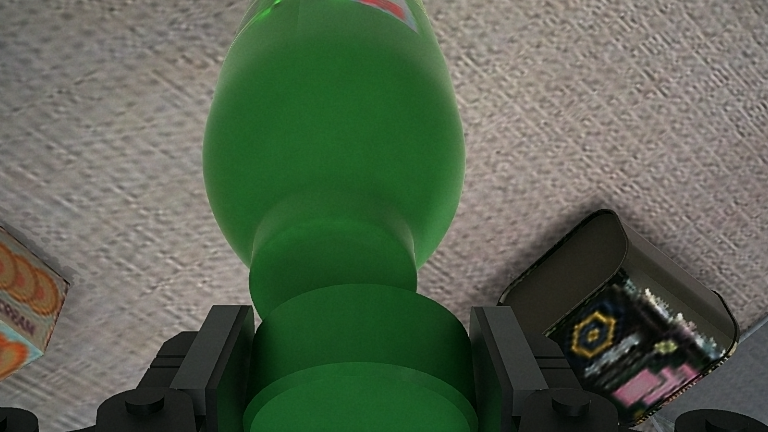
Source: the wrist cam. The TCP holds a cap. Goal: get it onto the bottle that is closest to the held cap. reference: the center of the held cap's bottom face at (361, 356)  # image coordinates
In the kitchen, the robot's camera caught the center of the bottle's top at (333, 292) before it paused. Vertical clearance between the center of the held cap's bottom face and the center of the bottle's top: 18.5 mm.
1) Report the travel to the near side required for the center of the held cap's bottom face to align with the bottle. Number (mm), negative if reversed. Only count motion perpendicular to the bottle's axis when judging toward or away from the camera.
+0.1
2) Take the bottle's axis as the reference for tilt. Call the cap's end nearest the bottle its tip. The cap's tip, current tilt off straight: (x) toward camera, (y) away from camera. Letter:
x
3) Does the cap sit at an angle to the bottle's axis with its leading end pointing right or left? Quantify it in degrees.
2 deg right
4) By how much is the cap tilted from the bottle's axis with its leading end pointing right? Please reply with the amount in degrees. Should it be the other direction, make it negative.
+2
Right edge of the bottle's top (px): (416, 292)
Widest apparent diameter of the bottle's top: 166 px
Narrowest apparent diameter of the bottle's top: 129 px
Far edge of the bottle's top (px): (334, 355)
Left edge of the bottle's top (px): (249, 293)
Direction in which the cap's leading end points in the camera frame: [0.00, -0.70, 0.72]
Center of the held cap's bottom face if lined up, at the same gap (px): (332, 356)
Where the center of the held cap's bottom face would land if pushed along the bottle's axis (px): (360, 293)
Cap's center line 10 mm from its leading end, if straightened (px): (362, 396)
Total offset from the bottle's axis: 5.4 mm
